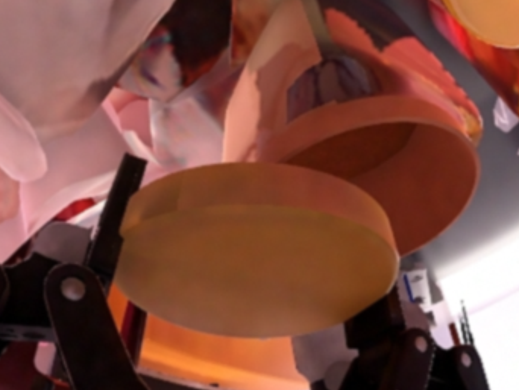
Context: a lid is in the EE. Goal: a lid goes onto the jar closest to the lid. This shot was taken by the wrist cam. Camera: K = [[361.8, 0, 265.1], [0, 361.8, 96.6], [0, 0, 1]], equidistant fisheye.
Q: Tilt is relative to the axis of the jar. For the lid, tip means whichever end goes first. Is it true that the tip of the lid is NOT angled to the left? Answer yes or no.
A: yes
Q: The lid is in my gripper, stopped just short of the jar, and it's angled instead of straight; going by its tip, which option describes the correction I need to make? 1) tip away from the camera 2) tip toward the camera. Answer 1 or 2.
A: 2
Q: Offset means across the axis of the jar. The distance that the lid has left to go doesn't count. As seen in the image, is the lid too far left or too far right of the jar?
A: Too far left
